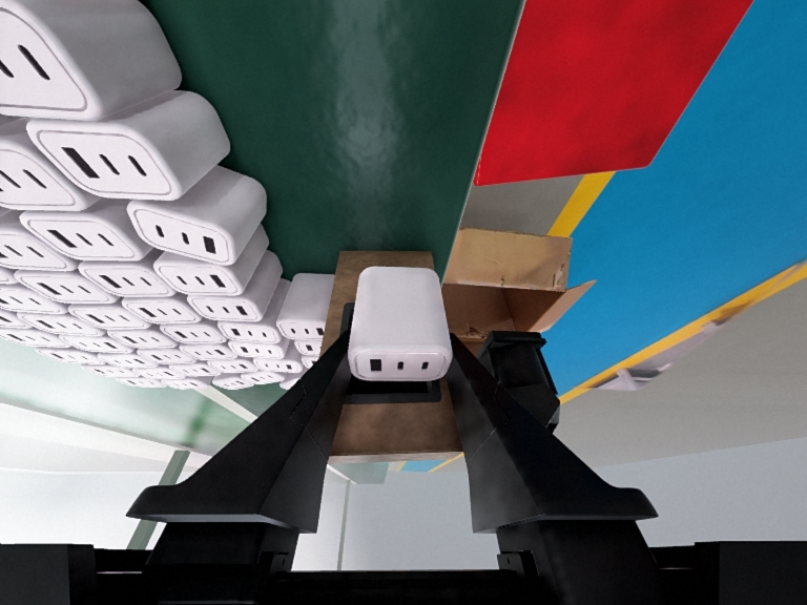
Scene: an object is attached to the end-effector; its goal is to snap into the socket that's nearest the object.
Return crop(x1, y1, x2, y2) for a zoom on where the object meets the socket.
crop(300, 260, 520, 480)
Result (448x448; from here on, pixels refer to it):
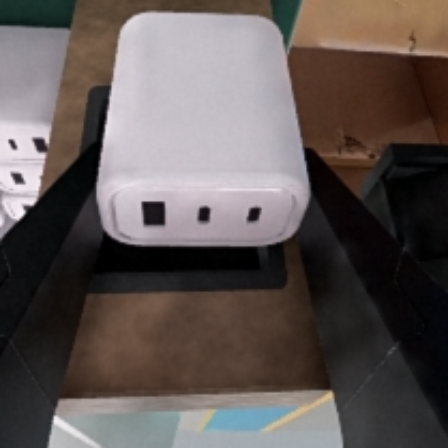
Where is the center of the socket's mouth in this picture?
[175, 173]
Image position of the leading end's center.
[199, 157]
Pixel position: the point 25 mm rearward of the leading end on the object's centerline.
[203, 95]
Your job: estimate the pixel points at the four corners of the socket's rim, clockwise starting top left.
[101, 97], [250, 97], [269, 269], [78, 273]
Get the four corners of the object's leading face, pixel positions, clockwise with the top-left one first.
[139, 85], [256, 88], [275, 248], [123, 247]
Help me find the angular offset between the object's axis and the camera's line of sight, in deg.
35°
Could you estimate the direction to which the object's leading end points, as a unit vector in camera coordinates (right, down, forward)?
[-0.06, 0.68, 0.73]
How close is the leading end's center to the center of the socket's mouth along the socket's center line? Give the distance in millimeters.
10.4 mm
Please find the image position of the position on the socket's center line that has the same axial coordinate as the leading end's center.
[175, 155]
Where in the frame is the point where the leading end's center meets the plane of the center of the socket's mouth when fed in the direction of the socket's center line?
[198, 175]
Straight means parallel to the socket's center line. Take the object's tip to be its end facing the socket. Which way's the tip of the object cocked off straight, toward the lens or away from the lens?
Toward
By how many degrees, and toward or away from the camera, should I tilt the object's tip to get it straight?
4 degrees, away from the camera.
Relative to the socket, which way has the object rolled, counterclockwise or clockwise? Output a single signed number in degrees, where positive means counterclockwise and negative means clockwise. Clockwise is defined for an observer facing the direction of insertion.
-1
